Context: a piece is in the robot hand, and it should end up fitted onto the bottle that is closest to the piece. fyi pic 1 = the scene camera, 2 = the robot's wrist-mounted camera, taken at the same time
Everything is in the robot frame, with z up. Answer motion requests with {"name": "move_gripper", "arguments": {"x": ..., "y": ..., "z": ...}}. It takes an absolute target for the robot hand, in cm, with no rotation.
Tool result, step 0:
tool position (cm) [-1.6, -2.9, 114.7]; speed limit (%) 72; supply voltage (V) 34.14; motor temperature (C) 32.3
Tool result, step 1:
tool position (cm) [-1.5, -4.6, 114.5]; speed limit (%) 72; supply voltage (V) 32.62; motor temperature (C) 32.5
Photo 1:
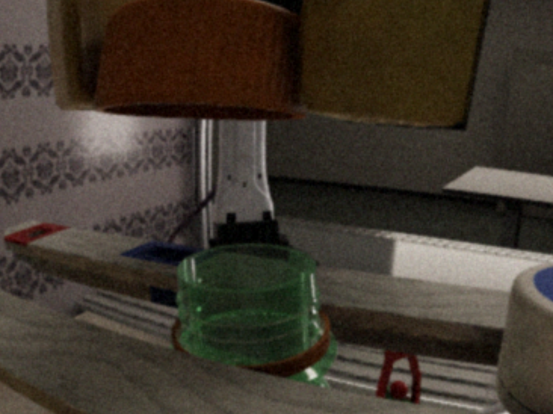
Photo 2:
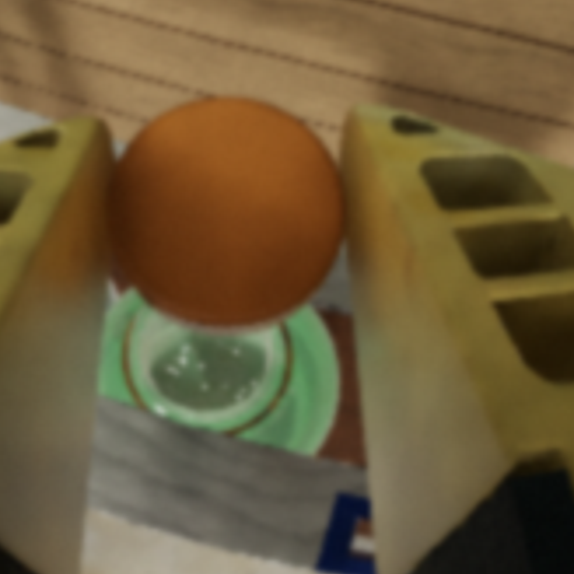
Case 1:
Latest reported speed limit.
72%
